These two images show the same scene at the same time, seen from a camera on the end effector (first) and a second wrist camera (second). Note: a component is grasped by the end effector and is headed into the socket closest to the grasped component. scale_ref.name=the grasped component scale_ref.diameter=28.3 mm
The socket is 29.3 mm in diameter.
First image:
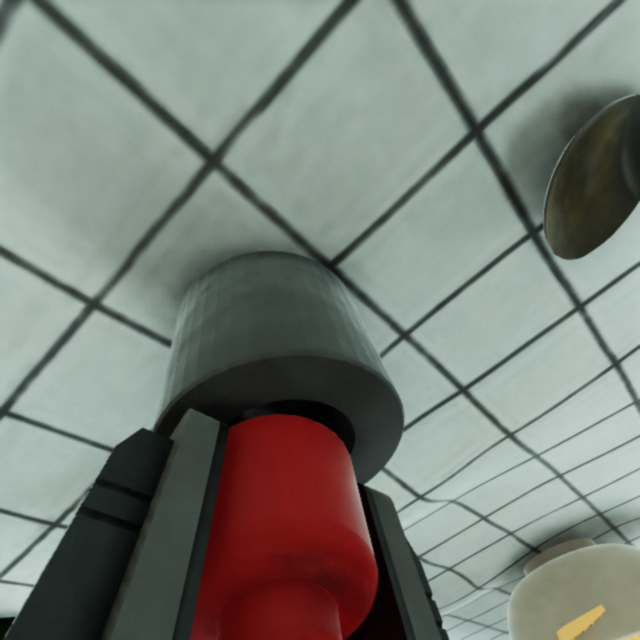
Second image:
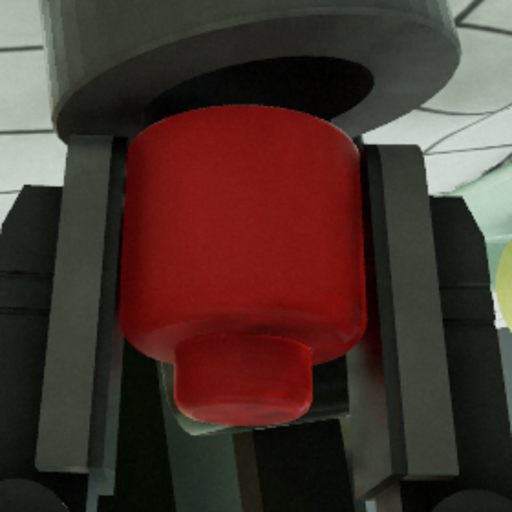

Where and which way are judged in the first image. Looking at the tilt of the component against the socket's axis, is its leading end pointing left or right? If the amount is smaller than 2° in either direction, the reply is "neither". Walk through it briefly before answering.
Leading end at (276, 475)
20 mm back along its center line: (278, 586)
If it were straight, that would be at (288, 602)
The difference has a component of 8.3 px left
At about 7.34 px/mm, that's 8.3 / 7.34 = 1.1 mm
Its tail end leans asin(1.1 / 20) = 3° that way, so its leading end points right
So: right
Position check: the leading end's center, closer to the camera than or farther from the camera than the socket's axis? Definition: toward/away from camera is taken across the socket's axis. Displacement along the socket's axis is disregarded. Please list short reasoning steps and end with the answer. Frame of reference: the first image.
The first image: leading end at (276, 475), socket at (285, 450)
The second image: leading end at (241, 157), socket at (257, 104)
Let g be the gap along the axis, d the offset away from the first image's camera, and s the offset to the right in the first image
s ≈ -2.3 mm
In the first image it looks 4.0 mm out along the axis: 0.81 g + 0.59 d + 0.01 s = 4.0
In the second image it looks -3.1 mm across the axis (right is positive): 0.46 d + 0.89 s = -3.1
Solving: g = 6.6 mm, d = -2.3 mm
So: closer
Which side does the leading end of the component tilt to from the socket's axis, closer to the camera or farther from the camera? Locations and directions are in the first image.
farther
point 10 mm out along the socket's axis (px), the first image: (291, 497)
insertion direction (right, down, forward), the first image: [-0.18, -0.56, 0.81]
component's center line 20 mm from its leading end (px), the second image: (242, 318)
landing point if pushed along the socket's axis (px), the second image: (232, 106)
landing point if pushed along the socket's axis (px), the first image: (273, 445)
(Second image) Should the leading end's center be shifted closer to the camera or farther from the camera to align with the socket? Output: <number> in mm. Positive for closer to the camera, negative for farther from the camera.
-0.9
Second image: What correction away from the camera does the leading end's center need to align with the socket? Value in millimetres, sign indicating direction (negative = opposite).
+0.9
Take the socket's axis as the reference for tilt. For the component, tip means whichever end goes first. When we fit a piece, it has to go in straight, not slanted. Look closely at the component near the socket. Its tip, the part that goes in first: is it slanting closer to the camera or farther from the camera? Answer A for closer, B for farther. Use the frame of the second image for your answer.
B
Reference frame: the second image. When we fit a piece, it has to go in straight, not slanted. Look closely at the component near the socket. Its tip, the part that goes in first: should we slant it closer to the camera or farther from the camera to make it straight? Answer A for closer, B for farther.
A
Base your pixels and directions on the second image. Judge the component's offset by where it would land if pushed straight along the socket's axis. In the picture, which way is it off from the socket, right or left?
left
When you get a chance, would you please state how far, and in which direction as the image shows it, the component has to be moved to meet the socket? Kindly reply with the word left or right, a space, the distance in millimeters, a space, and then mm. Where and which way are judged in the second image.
right 3.1 mm
